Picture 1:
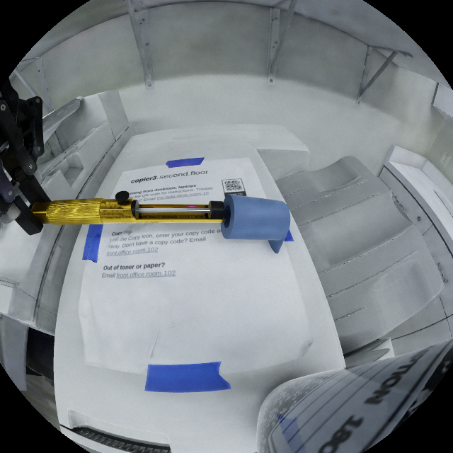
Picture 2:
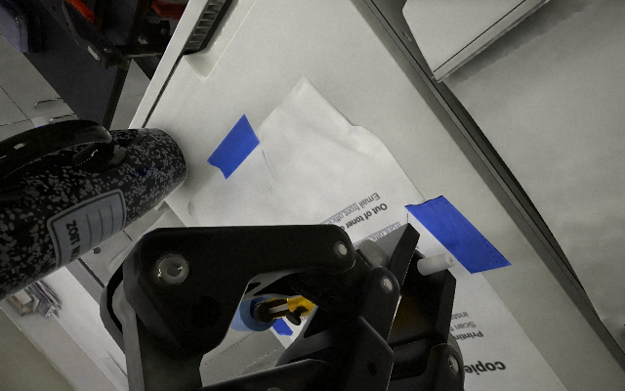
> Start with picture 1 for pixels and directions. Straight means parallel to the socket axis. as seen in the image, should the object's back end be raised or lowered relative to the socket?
it should be raised.
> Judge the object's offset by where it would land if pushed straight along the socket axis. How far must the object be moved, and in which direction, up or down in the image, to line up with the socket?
3.5 mm down
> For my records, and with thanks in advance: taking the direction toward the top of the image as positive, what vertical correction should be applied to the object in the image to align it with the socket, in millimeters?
-3.5 mm
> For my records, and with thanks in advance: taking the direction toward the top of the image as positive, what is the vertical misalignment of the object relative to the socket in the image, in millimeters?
+3.5 mm
